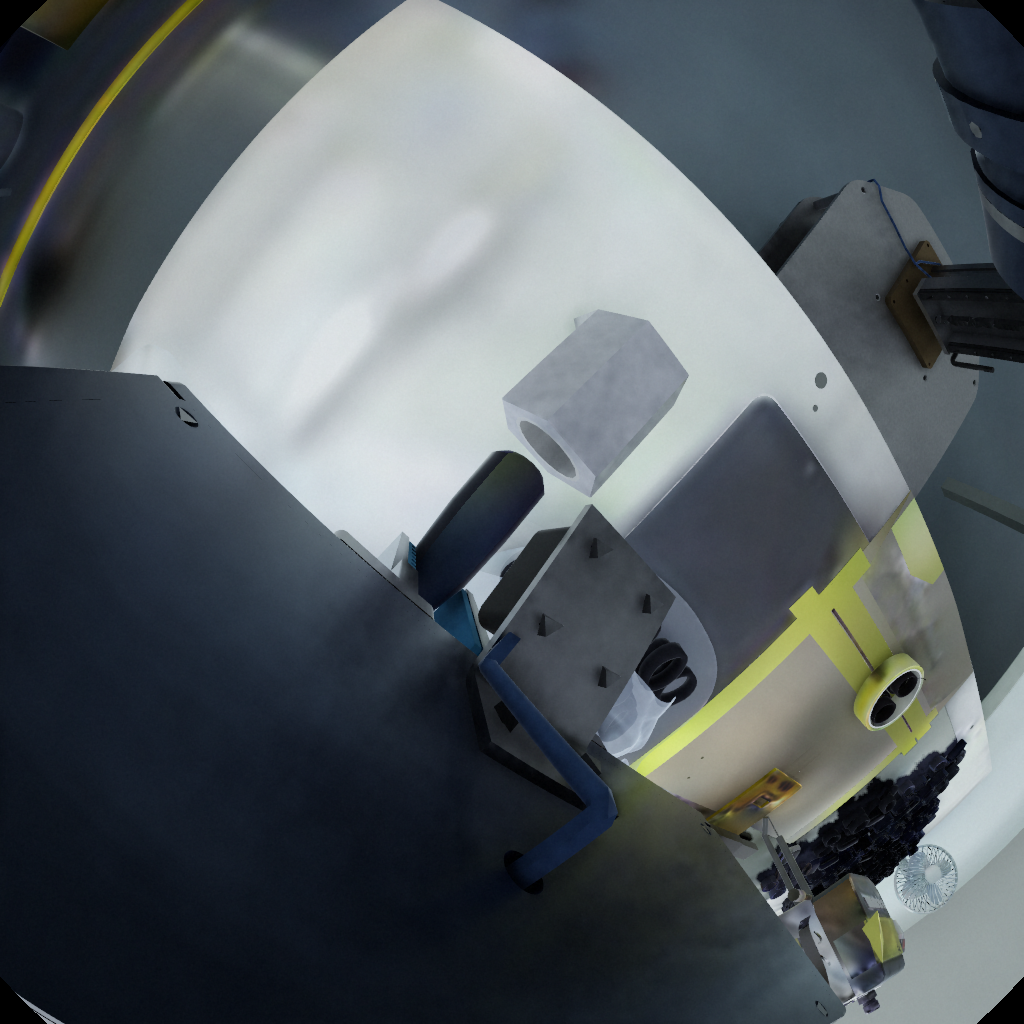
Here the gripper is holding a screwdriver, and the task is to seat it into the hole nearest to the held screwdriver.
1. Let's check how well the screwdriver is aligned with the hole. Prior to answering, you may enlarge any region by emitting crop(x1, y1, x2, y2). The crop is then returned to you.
crop(410, 350, 670, 610)
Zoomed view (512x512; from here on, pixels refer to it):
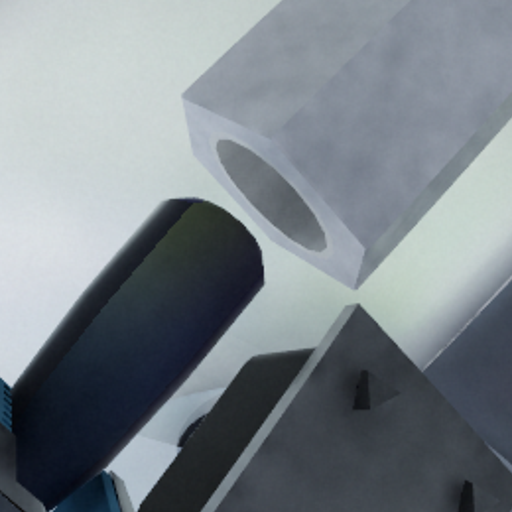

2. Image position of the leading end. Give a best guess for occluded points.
(224, 233)

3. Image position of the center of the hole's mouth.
(271, 196)

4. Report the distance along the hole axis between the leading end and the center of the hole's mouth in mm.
13.9 mm

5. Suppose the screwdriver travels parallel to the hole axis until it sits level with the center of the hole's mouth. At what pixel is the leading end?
(269, 187)

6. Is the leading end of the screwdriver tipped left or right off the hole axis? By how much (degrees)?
Left, 4 deg

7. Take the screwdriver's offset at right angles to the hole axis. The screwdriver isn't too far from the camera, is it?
No, it isn't.

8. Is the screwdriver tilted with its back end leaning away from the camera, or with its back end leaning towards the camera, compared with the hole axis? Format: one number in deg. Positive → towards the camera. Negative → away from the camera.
12
